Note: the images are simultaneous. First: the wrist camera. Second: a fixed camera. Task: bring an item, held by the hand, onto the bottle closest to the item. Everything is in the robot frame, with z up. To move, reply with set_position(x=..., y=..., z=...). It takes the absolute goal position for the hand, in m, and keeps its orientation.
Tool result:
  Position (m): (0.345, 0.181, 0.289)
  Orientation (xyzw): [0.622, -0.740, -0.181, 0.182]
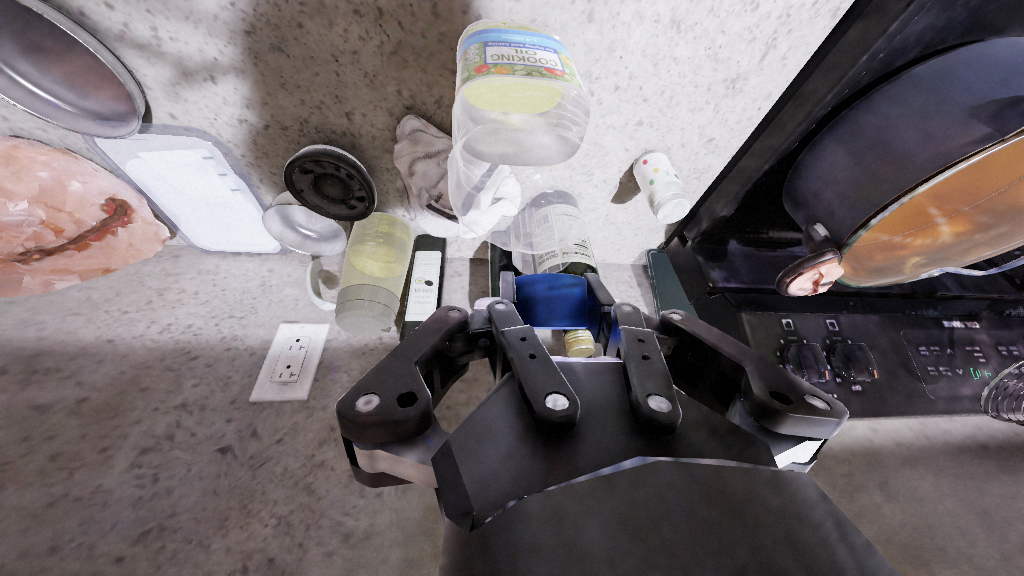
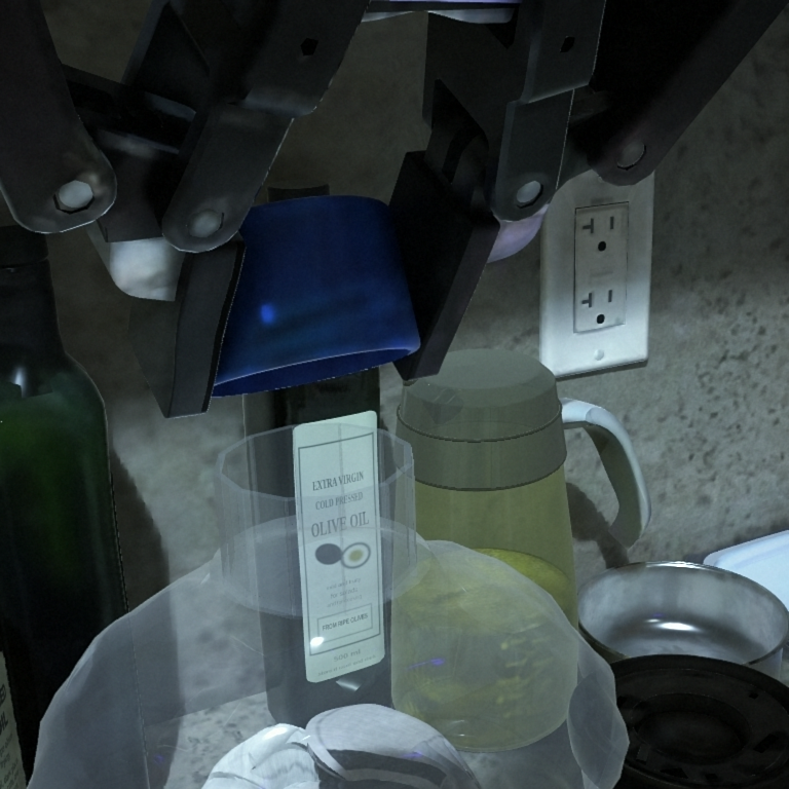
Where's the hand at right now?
(0.345, 0.181, 0.289)
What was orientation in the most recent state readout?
[0.622, -0.740, -0.181, 0.182]
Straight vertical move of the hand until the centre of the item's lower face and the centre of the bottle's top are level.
set_position(x=0.345, y=0.181, z=0.273)
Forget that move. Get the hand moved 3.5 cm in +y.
set_position(x=0.345, y=0.216, z=0.289)
